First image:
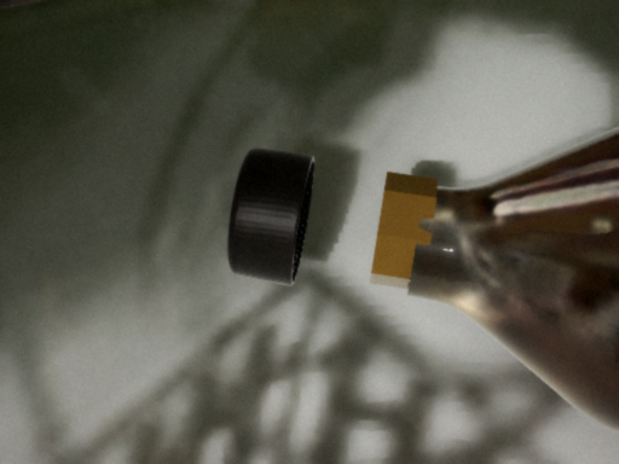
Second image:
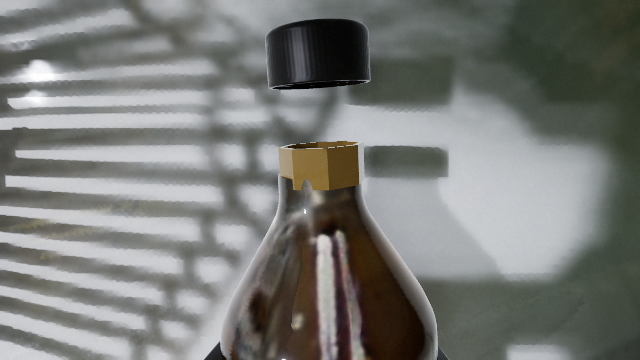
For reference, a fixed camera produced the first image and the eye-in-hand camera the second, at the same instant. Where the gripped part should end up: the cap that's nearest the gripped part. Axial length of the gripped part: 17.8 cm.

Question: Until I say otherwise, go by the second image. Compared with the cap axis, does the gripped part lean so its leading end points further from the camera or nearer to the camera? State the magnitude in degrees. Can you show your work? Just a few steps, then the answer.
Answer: If it were straight, the gripped part would be seen about 96° from end-on
It's seen about 94° from end-on
Its back end leans 96 - 94 = 2° nearer to the camera, so its leading end points further from the camera
=> further, 2°

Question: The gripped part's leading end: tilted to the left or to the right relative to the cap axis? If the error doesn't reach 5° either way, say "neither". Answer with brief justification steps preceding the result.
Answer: Leading end at (321, 143)
50 mm back along its center line: (330, 296)
If it were straight, that would be at (330, 293)
The difference has a component of 0.6 px to the left
At about 3.02 px/mm, that's 0.6 / 3.02 = 0.2 mm
Its back end leans asin(0.2 / 50) = 0° that way
=> neither

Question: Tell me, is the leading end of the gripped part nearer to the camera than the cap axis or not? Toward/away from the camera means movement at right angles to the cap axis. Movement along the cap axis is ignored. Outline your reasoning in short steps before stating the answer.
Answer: The second image: leading end at (321, 143), cap at (319, 84)
The first image: leading end at (377, 227), cap at (302, 221)
Let g be the gap along the axis, d the offset away from the second image's camera, and s the offset to the right in the second image
s ≈ -0.6 mm
In the second image it looks 17.2 mm out along the axis: 1.0 g + 0.08 d = 17.2
In the first image it looks -1.3 mm across the axis (down is positive): 0.54 d - 0.84 s = -1.3
Solving: g = 17.5 mm, d = -3.3 mm
=> yes

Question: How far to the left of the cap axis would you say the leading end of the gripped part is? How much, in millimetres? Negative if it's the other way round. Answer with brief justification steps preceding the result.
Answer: Leading end at (321, 143), cap at (319, 84)
Gap along the axis ≈ 17.5 mm
Pushed straight in, it lands at (317, 83)
Its miss has a component of 1.9 px to the left
Scale that way ≈ 3.37 px/mm
Offset = 1.9 / 3.37 = 0.6 mm
=> 0.6

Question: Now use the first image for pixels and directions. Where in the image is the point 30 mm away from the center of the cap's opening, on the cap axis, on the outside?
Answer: (429, 242)

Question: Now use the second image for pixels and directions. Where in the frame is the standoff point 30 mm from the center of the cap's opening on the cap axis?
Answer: (325, 181)

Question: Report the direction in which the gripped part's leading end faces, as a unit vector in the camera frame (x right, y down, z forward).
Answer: [-0.06, -0.98, -0.17]

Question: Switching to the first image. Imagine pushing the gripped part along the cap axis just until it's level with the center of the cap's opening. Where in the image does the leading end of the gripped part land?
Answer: (302, 215)

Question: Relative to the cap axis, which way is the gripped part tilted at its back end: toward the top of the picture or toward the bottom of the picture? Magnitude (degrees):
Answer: up, 1°

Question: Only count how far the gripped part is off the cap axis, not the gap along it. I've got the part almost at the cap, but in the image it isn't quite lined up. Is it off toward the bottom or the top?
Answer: top

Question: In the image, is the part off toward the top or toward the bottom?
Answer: Top
